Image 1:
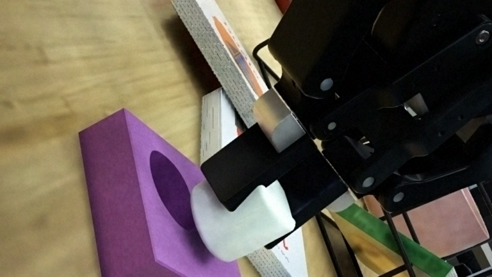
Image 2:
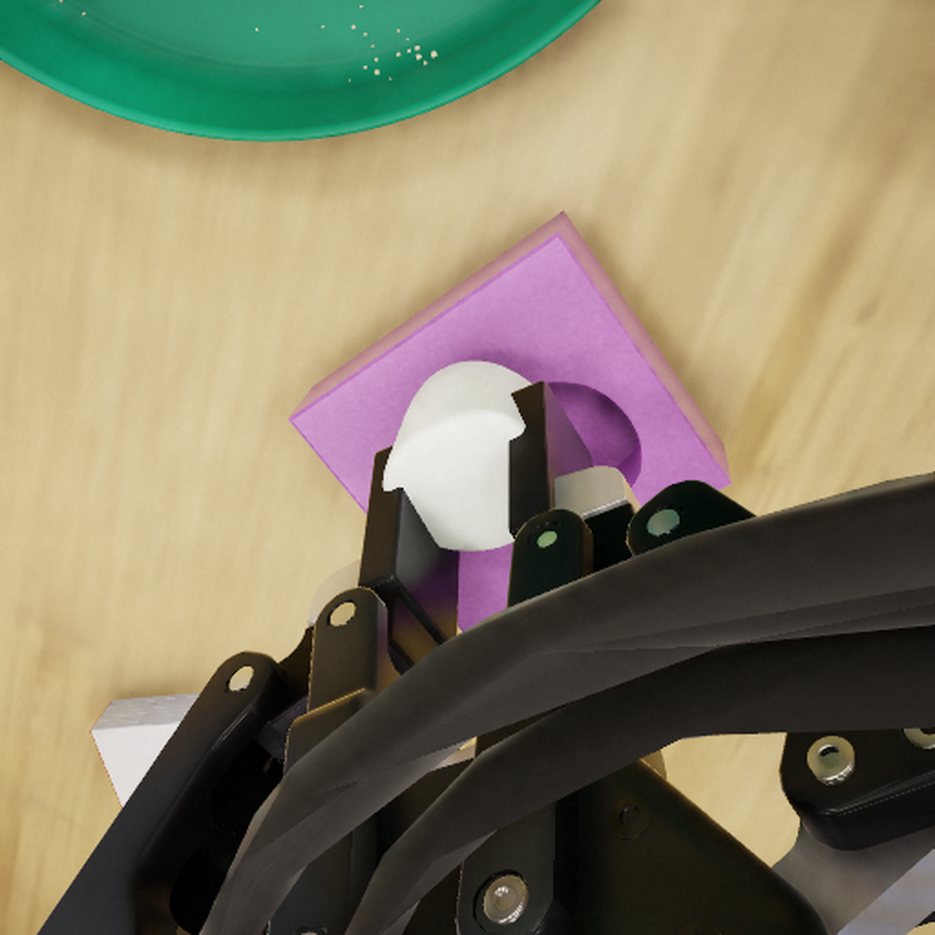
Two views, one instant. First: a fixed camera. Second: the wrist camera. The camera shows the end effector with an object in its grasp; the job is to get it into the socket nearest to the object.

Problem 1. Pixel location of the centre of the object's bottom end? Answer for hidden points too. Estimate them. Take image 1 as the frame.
[206, 226]
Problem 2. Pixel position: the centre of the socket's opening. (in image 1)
[173, 190]
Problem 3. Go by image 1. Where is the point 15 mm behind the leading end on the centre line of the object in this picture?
[242, 209]
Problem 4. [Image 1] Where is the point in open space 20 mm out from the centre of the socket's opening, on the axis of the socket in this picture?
[219, 166]
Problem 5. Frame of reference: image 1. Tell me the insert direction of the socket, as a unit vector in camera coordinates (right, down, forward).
[-0.86, 0.44, 0.25]
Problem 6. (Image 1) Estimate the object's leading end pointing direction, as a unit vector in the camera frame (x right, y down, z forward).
[-0.87, 0.44, 0.24]
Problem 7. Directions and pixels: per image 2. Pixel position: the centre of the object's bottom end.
[486, 422]
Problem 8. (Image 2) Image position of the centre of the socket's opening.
[564, 449]
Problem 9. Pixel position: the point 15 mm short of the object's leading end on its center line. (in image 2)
[476, 453]
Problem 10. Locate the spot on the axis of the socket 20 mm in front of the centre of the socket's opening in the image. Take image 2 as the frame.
[559, 492]
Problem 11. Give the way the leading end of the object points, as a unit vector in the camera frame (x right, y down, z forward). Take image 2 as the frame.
[0.14, -0.43, 0.89]
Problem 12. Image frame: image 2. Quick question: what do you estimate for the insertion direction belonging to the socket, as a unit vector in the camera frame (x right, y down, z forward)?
[0.13, -0.42, 0.90]
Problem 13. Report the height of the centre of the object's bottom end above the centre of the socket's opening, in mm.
6 mm
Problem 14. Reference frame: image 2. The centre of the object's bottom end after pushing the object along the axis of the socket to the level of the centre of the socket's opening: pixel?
[490, 410]
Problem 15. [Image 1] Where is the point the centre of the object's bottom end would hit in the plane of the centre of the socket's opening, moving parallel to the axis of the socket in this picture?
[192, 233]
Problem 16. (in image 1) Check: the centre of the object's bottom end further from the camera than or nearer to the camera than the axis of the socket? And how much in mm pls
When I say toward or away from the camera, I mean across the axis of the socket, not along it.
Nearer, 2 mm
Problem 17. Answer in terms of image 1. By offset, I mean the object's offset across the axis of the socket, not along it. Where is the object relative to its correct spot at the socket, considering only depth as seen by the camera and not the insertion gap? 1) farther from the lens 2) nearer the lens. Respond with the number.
2
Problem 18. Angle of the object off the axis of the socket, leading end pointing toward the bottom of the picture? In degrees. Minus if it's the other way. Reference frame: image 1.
0
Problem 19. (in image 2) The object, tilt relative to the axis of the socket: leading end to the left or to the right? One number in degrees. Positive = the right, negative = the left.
0
